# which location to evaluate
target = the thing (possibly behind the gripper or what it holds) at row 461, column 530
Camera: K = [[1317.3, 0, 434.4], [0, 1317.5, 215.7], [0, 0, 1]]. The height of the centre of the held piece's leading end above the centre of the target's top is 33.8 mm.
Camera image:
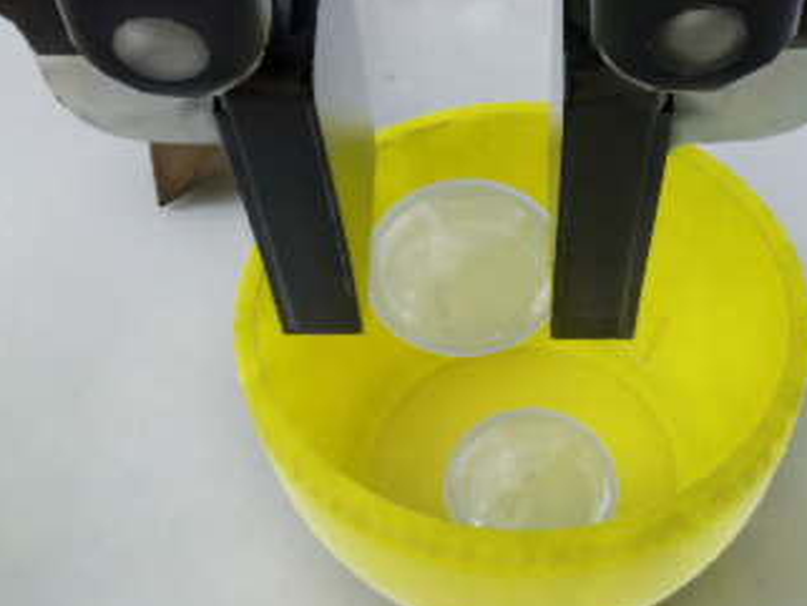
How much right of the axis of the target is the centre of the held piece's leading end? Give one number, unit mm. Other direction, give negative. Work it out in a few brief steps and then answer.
Lower end at [467, 283], target at [530, 461]
Gap along the axis ≈ 33.8 mm
Pushed straight on, it lands at [478, 477]
Its miss has a component of 52.8 px left
Scale that way ≈ 8.94 px/mm
Offset = 52.8 / 8.94 = 5.9 mm
Final answer: -5.9
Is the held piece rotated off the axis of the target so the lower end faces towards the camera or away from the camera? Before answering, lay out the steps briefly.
If it were straight, the held piece would be seen about 40° from end-on
It's seen about 43° from end-on
Its upper end leans 43 - 40 = 3° away from the camera, so its lower end points towards the camera
Final answer: towards
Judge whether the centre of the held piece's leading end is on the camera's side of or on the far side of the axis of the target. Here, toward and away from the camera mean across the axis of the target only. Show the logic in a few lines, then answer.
Lower end at [467, 283], target at [530, 461]
Gap along the axis ≈ 33.8 mm
Pushed straight on, it lands at [478, 477]
Its miss has a component of 14.8 px towards the camera
Scale that way ≈ 7.74 px/mm
Offset = 14.8 / 7.74 = 1.9 mm
Final answer: camera's side
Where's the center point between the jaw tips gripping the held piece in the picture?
[464, 240]
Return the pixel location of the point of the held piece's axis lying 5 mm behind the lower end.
[465, 245]
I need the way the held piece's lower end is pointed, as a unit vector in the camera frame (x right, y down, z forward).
[0.05, 0.72, 0.70]
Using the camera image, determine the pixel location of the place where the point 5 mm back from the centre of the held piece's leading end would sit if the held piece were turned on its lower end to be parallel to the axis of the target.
[465, 248]
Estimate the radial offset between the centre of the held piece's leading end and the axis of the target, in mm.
6.2
